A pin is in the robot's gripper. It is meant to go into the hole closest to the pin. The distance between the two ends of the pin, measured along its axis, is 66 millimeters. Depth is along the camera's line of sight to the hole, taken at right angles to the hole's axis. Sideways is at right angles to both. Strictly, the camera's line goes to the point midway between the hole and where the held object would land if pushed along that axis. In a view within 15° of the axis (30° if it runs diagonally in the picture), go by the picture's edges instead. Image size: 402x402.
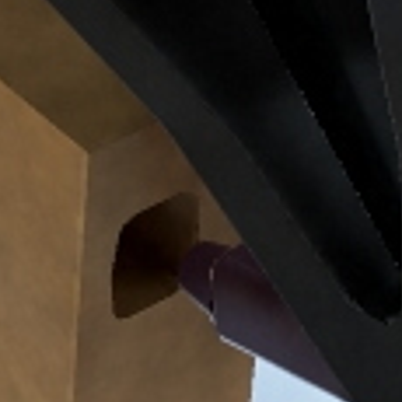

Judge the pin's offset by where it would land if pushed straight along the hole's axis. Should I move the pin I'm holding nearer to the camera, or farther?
I should move it farther.

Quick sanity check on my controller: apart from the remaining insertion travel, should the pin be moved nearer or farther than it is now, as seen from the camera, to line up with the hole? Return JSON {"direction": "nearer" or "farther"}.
{"direction": "farther"}

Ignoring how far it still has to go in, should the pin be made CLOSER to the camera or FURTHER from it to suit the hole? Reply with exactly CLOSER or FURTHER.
FURTHER

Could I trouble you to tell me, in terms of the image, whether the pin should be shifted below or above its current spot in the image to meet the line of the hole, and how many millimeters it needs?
Below, 1.7 mm

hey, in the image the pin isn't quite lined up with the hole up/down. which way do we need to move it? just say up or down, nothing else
down

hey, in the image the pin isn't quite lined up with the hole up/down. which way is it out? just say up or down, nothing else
up

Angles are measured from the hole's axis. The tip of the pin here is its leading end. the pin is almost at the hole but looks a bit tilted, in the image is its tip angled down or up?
its tip is angled down.

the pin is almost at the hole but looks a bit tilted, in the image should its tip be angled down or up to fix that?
its tip should be angled up.

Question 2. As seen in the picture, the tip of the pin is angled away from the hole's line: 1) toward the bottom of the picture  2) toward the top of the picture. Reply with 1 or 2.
1
